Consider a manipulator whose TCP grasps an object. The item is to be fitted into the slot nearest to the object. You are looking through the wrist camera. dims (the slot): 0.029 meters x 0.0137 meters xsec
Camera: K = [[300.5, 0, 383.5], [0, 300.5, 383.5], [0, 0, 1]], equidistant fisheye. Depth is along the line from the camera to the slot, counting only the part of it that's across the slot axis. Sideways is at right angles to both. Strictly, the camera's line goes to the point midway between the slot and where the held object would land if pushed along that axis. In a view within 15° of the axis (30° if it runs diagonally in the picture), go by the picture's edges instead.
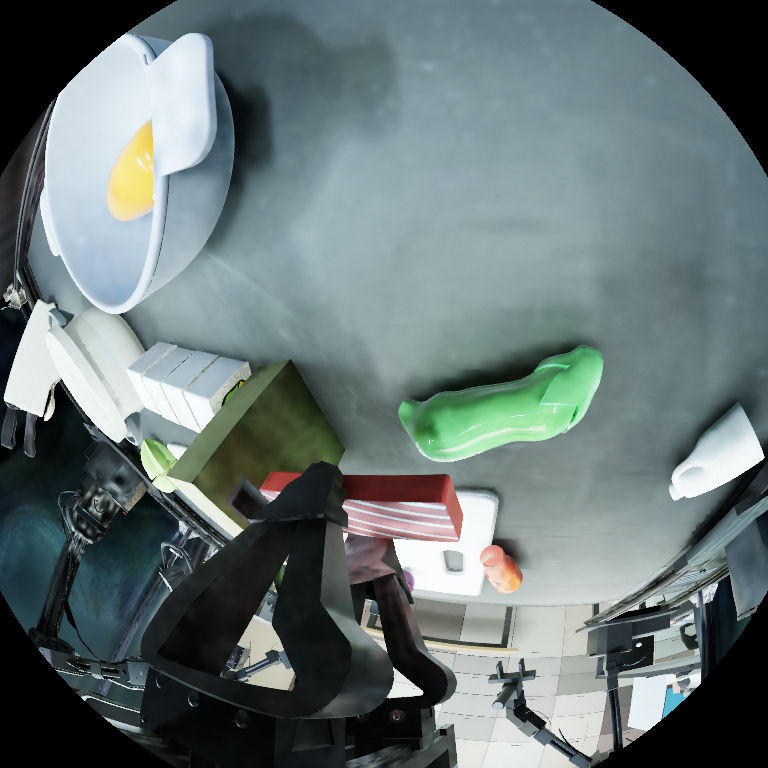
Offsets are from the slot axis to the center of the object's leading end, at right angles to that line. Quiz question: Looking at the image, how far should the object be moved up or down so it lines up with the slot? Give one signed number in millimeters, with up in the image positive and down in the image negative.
-7.5 mm
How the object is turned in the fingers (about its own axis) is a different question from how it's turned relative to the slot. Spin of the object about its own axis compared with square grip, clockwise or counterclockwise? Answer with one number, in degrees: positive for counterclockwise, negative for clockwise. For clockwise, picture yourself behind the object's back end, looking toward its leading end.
-0.9
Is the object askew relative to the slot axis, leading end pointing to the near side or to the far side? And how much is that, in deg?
Far side, 1.2°
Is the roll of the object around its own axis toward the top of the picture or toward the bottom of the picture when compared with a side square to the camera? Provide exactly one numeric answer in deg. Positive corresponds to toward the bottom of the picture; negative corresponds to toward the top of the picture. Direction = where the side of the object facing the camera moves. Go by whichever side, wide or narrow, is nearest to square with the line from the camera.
-30.9
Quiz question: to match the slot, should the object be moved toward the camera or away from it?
Toward it
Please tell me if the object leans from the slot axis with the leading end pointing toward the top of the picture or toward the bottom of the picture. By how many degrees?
Down, 0.7°
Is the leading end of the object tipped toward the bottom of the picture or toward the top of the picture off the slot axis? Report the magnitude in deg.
Down, 0.7°
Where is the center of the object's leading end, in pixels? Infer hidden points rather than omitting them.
(281, 498)
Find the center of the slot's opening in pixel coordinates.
(258, 510)
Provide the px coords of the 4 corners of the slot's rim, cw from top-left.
(246, 478), (283, 515), (270, 538), (230, 503)
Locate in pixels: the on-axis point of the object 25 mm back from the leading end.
(324, 504)
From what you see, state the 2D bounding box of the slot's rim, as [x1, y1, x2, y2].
[230, 478, 283, 538]
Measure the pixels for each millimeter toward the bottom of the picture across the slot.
2.2
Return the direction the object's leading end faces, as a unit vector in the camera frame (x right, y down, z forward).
[-0.89, 0.13, 0.44]
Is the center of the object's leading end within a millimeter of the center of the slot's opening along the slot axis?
No
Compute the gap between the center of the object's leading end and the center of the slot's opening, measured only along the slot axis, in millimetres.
8.4 mm
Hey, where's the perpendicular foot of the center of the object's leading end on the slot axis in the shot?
(271, 513)
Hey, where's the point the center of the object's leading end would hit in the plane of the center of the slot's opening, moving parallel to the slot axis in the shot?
(268, 496)
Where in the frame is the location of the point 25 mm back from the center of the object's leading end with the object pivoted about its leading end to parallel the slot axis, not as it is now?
(325, 504)
